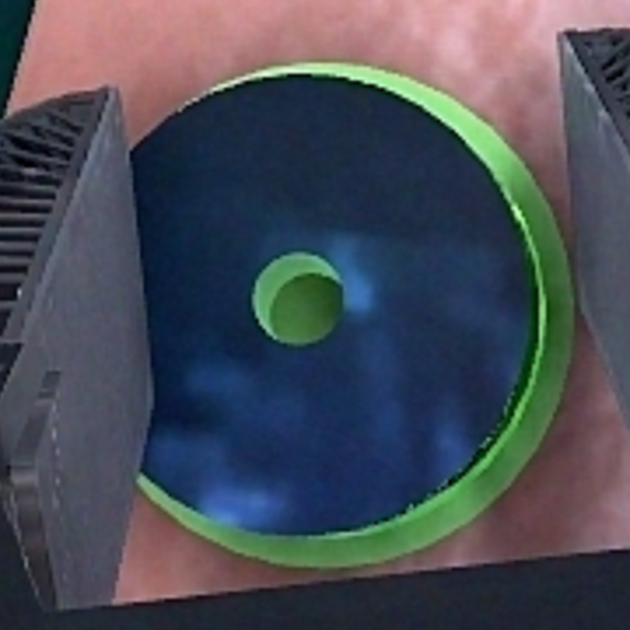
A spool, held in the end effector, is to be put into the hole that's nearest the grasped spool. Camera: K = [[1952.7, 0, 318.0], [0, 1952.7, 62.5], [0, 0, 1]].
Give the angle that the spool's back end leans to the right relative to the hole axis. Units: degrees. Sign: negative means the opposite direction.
-1

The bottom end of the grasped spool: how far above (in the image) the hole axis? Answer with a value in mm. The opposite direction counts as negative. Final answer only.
-0.1

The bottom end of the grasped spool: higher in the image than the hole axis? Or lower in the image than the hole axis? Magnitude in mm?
0.1 mm lower

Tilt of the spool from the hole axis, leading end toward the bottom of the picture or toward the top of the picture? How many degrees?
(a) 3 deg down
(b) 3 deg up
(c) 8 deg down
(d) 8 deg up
c

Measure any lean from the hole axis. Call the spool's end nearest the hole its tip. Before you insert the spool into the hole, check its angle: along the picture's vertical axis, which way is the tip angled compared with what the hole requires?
Down

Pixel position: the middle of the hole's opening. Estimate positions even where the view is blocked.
(321, 312)

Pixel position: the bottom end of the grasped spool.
(311, 315)

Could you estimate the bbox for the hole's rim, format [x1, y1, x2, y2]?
[102, 92, 543, 537]

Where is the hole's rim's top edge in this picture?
(321, 90)

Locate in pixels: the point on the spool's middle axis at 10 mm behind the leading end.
(302, 303)

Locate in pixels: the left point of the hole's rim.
(100, 311)

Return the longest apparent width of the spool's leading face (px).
431

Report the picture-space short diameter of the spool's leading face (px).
422

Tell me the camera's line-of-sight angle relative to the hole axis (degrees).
4

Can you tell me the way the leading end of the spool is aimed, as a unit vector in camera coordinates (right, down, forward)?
[0.08, 0.23, 0.97]

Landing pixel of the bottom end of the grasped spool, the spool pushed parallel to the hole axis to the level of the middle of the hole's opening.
(315, 313)

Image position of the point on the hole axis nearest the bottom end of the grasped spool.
(318, 314)
